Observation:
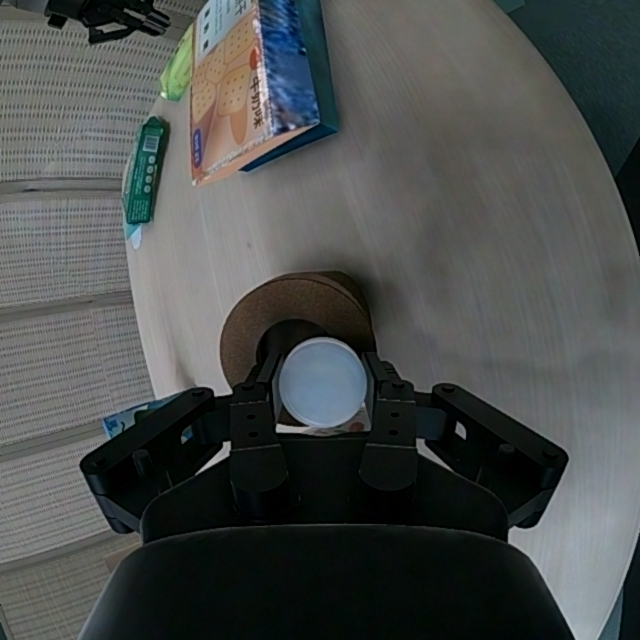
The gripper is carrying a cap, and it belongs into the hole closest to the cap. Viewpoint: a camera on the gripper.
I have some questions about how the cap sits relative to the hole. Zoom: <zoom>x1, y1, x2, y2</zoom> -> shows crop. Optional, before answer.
<zoom>190, 210, 430, 450</zoom>
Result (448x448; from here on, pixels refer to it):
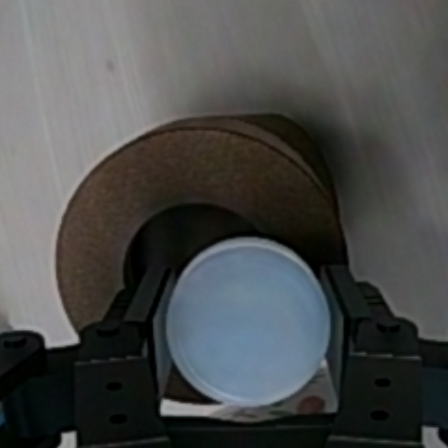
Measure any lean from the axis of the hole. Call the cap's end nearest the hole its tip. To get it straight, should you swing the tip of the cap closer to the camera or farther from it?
closer
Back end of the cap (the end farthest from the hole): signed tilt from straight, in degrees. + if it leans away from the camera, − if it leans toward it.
-12°
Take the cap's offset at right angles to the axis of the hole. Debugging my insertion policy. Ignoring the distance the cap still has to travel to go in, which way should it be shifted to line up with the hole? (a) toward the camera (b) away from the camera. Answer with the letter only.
a
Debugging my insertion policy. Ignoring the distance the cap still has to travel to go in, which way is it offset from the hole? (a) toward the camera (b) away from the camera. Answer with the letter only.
b
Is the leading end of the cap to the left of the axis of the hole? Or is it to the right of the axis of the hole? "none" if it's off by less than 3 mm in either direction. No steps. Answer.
right
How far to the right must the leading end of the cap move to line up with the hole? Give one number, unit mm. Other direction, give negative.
-14.7
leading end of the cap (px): (247,313)
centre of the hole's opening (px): (198,278)
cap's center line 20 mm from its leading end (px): (248,330)
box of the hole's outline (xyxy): [123, 203, 276, 347]
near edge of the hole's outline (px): (208,203)
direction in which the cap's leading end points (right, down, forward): [0.00, -0.03, 1.00]
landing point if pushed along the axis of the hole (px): (248,300)
